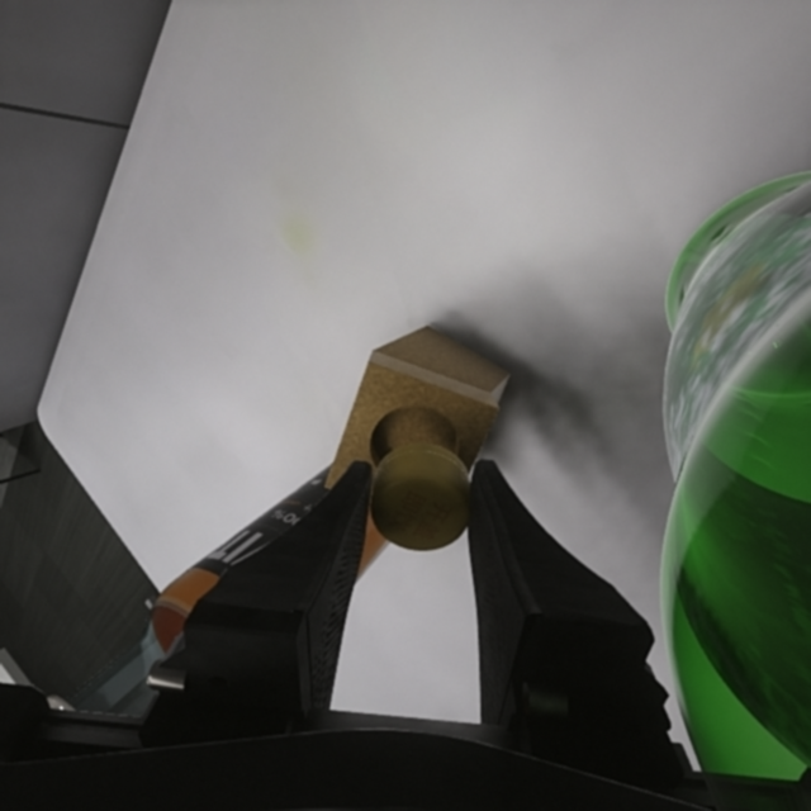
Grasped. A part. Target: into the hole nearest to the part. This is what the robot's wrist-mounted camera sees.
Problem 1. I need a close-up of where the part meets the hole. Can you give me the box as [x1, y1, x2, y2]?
[310, 340, 510, 540]
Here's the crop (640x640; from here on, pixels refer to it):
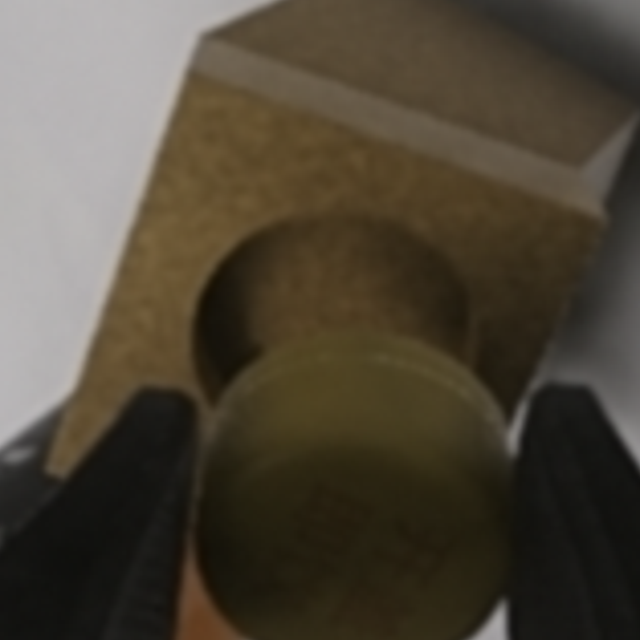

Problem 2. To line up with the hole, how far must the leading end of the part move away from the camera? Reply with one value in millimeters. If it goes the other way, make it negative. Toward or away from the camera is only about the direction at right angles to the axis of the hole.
-0.2

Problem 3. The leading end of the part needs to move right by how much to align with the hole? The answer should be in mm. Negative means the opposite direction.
-2.2

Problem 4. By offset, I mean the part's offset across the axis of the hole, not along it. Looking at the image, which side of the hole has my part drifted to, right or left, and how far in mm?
Right, 2.2 mm

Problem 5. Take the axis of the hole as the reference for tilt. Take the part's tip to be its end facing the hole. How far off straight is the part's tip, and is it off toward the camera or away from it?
9°, toward the camera

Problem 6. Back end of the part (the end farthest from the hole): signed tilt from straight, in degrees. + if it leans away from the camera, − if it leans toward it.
9°

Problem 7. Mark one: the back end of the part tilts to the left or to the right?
left
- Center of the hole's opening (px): (334, 344)
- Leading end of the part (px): (358, 456)
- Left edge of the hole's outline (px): (191, 349)
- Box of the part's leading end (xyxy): [208, 329, 511, 571]
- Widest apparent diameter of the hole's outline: 286 px
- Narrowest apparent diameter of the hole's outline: 259 px
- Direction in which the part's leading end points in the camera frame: [0.07, -0.47, 0.88]
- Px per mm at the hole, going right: 8.2
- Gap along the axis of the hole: 27.8 mm
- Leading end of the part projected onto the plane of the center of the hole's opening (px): (352, 345)
